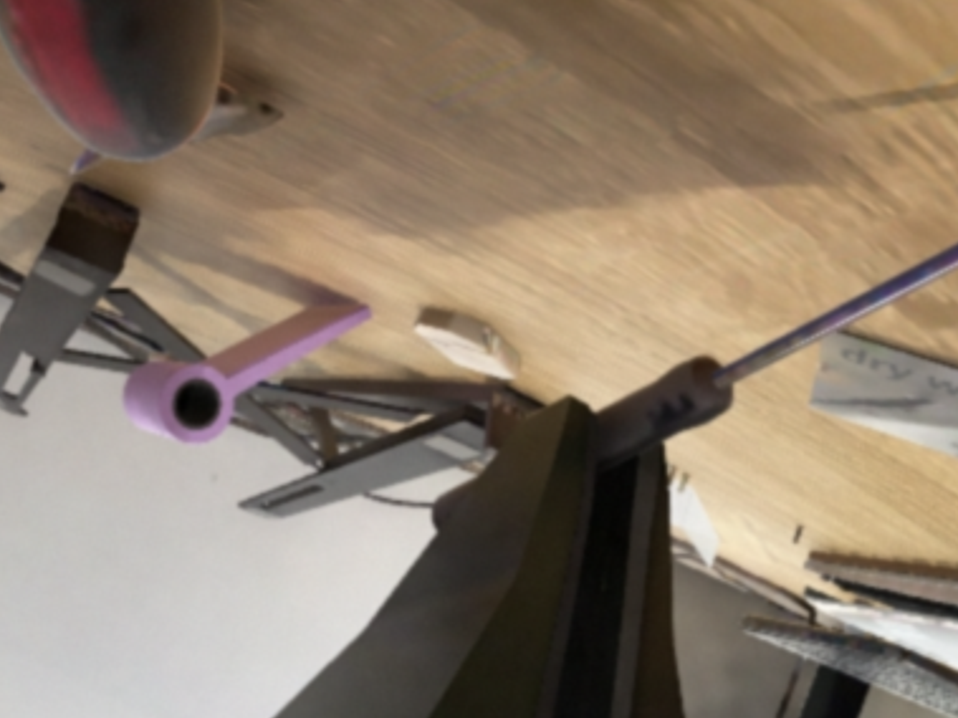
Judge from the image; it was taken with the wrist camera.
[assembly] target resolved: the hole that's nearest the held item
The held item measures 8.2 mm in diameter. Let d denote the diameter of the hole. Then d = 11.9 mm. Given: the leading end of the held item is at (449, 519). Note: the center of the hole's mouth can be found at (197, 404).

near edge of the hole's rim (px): (177, 399)
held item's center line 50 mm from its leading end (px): (673, 405)
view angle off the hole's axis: 19°
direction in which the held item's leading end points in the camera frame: [-0.53, 0.28, 0.80]
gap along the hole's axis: 127.3 mm
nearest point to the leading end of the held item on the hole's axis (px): (457, 459)
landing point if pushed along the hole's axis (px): (193, 439)
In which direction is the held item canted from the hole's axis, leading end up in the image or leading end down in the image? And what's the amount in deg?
down, 26°
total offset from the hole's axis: 9.8 mm
